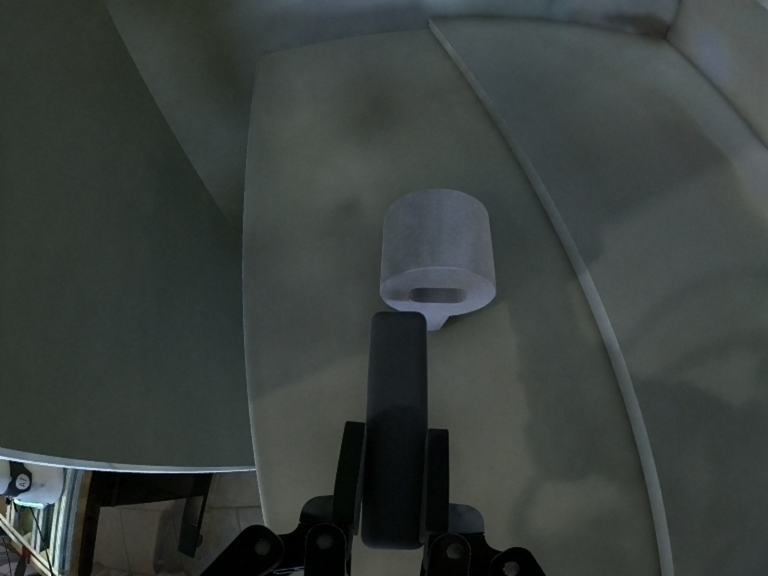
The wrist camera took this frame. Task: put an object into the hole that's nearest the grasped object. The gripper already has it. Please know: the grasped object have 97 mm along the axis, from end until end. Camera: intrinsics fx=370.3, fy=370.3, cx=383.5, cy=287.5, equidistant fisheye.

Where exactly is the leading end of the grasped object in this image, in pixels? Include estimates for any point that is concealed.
(398, 314)

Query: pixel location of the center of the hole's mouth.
(438, 295)

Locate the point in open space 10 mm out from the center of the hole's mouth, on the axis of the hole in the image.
(438, 316)

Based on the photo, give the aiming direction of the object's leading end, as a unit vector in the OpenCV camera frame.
[0.03, -0.87, 0.49]

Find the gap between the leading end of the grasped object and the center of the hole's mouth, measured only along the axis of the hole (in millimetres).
9.1 mm

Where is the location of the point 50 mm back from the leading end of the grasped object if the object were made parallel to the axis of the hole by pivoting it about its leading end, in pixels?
(394, 431)

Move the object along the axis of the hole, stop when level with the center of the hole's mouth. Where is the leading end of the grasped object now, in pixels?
(399, 294)

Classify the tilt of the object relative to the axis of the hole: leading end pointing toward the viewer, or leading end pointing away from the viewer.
Away

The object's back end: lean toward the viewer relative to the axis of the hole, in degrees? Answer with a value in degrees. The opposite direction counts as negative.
4

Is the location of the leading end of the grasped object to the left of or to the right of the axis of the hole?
Left

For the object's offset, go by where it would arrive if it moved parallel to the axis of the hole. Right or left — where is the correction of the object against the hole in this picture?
Right

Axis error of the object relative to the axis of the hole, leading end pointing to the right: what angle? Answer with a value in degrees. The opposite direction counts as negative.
-1
